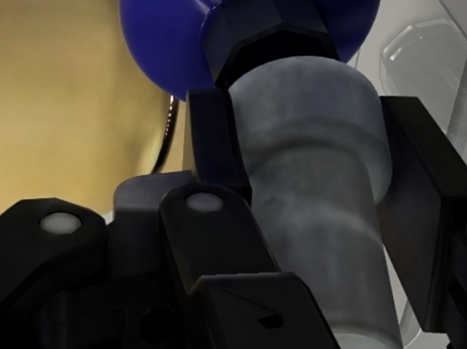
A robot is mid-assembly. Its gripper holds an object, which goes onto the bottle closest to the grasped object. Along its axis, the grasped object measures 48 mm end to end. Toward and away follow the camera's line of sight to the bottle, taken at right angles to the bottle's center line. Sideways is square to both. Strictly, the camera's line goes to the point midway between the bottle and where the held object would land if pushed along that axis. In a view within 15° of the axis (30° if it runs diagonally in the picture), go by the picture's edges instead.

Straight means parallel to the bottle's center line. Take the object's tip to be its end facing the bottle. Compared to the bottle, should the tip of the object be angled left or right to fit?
Left.
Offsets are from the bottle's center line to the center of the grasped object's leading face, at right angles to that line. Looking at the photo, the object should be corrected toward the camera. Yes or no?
Yes
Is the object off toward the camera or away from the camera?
away from the camera
